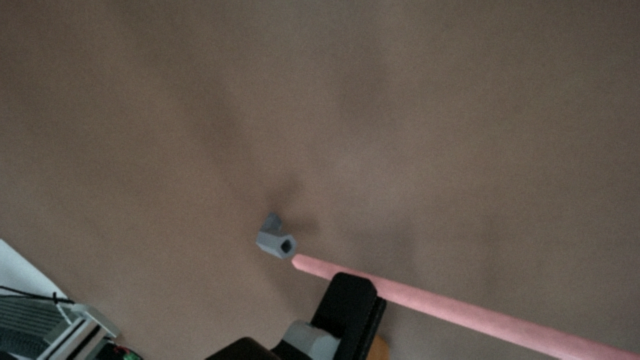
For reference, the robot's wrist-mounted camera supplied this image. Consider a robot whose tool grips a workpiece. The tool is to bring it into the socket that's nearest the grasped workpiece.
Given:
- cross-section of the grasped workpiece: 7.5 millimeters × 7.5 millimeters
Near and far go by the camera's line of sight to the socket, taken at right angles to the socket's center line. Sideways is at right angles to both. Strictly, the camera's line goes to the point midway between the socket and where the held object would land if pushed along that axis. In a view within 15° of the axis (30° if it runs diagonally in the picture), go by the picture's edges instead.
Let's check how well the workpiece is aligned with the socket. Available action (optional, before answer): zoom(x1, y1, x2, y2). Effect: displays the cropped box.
zoom(250, 200, 350, 300)
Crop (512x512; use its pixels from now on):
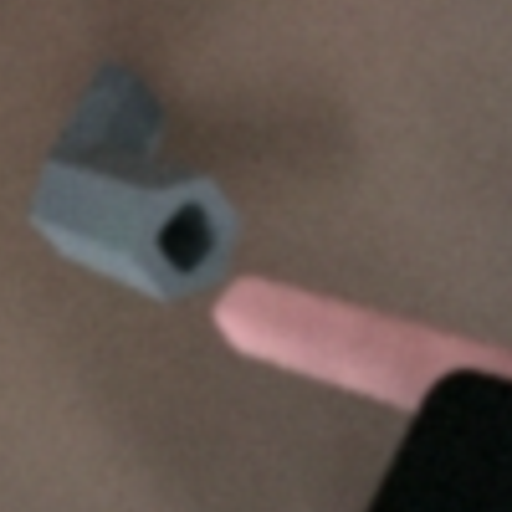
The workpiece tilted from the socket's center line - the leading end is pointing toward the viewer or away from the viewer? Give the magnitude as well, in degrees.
Toward, 5 deg
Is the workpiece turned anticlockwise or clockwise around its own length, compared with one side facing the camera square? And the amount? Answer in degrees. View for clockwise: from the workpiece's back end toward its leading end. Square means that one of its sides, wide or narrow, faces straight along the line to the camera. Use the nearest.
Clockwise, 30 deg
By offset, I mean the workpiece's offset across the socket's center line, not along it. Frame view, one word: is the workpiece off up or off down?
down
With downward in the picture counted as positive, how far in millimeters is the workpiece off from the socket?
+6.2 mm
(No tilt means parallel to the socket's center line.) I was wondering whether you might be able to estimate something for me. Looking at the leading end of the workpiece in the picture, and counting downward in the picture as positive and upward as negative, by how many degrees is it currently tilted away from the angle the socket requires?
+3°
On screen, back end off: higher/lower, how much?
Higher, 3°
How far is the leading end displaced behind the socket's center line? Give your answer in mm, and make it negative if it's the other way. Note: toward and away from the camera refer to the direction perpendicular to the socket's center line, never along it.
-2.0
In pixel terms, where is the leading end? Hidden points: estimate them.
(233, 308)
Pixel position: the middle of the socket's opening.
(188, 237)
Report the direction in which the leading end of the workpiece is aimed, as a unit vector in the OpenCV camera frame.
[-0.69, 0.03, 0.72]
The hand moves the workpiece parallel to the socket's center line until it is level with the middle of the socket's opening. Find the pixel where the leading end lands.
(159, 276)
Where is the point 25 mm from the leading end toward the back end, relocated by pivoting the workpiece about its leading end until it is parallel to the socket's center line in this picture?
(358, 361)
